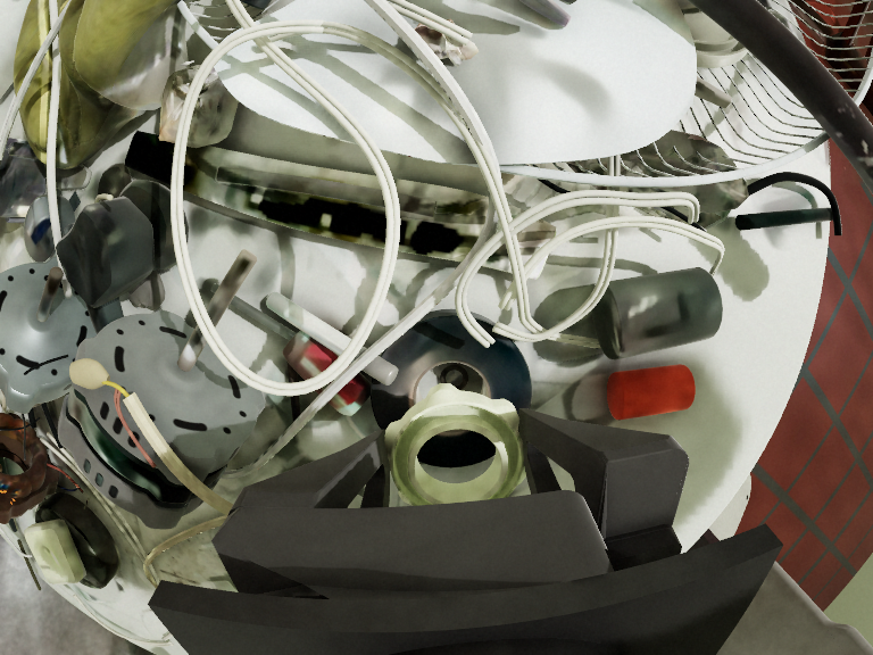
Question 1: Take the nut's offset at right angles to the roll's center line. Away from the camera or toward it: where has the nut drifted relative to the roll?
Away from it
